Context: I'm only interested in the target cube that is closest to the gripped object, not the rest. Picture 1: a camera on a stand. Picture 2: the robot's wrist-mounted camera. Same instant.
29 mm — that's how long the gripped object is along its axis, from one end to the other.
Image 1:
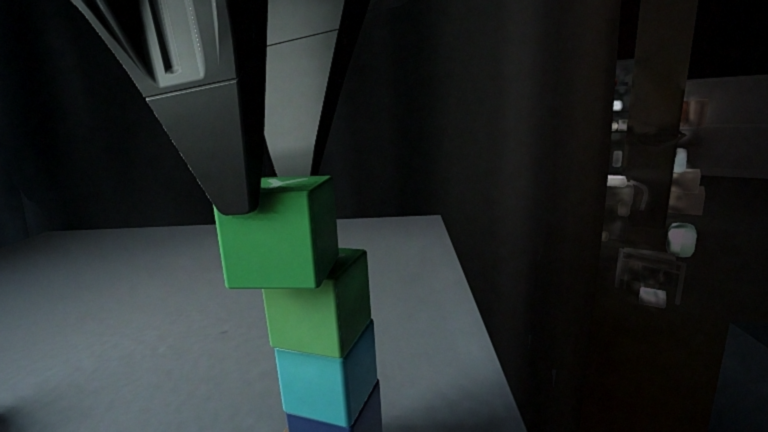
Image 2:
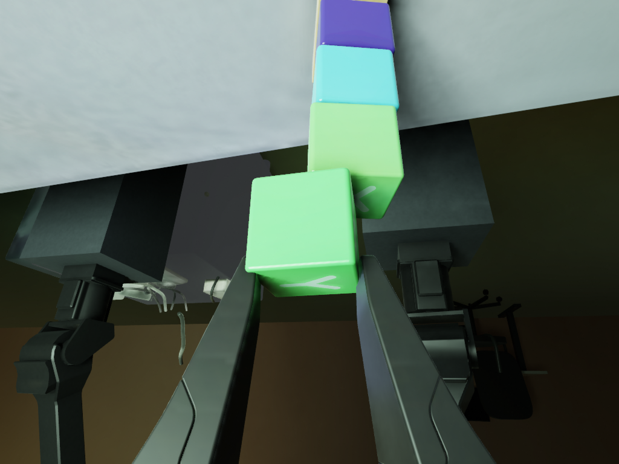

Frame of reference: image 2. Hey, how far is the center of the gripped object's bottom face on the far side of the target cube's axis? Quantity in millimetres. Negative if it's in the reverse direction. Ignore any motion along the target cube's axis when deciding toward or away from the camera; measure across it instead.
-4.2
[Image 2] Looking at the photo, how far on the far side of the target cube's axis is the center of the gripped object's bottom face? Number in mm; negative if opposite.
-4.2
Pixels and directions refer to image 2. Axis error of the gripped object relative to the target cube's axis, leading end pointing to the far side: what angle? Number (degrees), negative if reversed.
0
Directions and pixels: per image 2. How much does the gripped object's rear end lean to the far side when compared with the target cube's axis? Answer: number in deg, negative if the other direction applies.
0
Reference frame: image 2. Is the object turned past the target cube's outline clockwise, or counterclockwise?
counterclockwise
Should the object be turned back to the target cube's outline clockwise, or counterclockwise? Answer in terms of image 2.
clockwise
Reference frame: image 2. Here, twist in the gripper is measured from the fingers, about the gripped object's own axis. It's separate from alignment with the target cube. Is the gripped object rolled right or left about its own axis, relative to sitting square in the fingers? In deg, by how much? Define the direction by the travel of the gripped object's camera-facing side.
13° left
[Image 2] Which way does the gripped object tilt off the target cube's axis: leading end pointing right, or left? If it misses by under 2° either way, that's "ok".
ok
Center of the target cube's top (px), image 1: (316, 259)
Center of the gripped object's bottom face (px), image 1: (287, 271)
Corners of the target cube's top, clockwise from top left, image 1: (257, 272), (301, 243), (368, 248), (335, 280)
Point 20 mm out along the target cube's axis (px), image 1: (310, 206)
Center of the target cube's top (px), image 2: (350, 199)
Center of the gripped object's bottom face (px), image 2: (308, 197)
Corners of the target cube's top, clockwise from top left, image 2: (308, 172), (406, 175), (383, 220), (305, 217)
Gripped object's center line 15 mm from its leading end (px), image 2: (308, 238)
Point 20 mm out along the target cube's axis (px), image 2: (352, 254)
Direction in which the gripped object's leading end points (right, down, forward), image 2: [-0.01, -0.90, 0.43]
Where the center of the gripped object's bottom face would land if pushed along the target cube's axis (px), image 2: (308, 193)
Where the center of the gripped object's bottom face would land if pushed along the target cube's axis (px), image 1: (288, 275)
